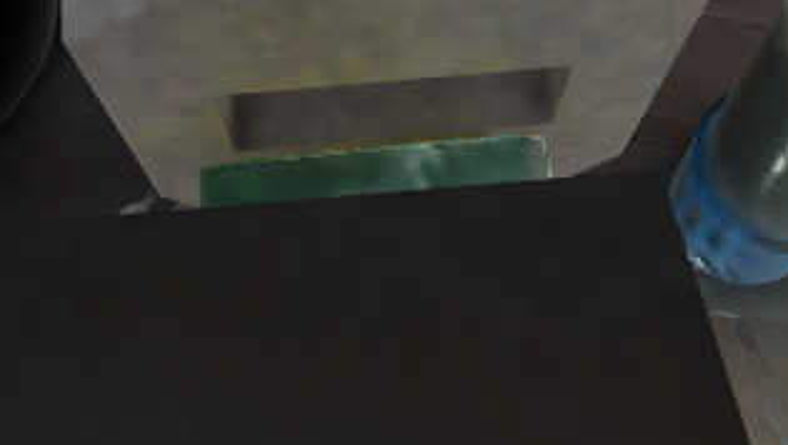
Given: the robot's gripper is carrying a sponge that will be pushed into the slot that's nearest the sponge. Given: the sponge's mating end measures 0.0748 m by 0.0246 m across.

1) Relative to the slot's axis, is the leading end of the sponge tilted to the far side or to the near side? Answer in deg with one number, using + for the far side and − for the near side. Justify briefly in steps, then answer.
If it were straight, the sponge would be seen about 64° from end-on
It's seen about 79° from end-on
Its back end leans 79 - 64 = 15° to the far side, so its leading end points to the near side
Answer: -15

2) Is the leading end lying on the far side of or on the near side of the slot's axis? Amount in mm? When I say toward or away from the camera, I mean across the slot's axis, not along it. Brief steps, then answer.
Leading end at (372, 157), slot at (395, 110)
Gap along the axis ≈ 9.8 mm
Pushed straight in, it lands at (367, 117)
Its miss has a component of 3.8 px to the far side
Scale that way ≈ 2.18 px/mm
Offset = 3.8 / 2.18 = 1.7 mm
Answer: Far side, 1.7 mm

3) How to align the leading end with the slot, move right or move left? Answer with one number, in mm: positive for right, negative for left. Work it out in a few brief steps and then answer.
Leading end at (372, 157), slot at (395, 110)
Gap along the axis ≈ 9.8 mm
Pushed straight in, it lands at (367, 117)
Its miss has a component of 28.3 px left
Scale that way ≈ 4.43 px/mm
Offset = 28.3 / 4.43 = 6.4 mm
Answer: 6.4

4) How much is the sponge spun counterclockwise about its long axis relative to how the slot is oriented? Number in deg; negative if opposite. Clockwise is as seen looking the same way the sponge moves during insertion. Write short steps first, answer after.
Across its leading end, its midline runs from (206, 172) to (533, 141)
Matched to the slot, that would run from (206, 173) to (533, 141)
So it's rolled about 1° clockwise
Answer: -1
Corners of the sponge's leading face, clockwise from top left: (196, 161), (544, 129), (522, 153), (215, 182)
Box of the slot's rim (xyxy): [213, 65, 573, 152]
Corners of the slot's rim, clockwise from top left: (213, 96), (573, 65), (551, 123), (235, 152)
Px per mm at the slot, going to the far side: 2.2
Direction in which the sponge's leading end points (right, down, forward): [-0.11, -0.99, 0.00]
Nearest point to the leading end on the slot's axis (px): (400, 150)
